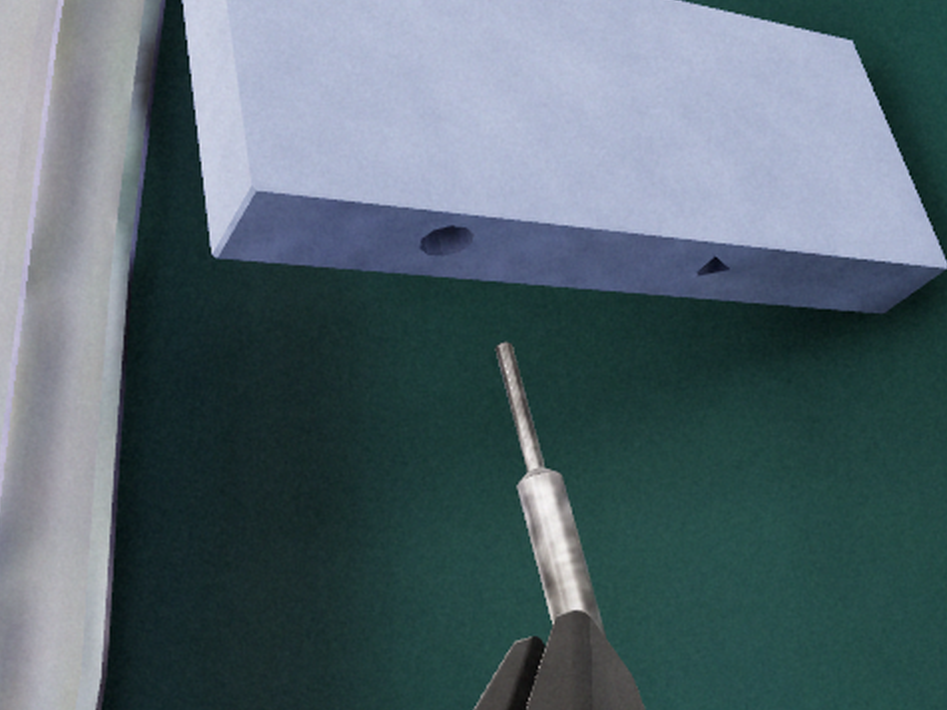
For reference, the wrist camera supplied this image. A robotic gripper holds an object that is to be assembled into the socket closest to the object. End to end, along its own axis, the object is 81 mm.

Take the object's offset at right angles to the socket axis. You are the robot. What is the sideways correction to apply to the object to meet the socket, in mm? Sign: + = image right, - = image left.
-4.4 mm

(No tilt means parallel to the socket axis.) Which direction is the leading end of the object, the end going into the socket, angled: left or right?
left

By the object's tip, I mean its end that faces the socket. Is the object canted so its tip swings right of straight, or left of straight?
Left

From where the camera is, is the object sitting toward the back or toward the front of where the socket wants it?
back

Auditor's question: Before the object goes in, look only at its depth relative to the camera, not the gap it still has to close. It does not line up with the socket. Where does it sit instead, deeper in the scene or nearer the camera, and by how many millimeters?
Deeper in the scene, 2.4 mm

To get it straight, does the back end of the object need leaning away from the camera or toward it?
Toward the camera
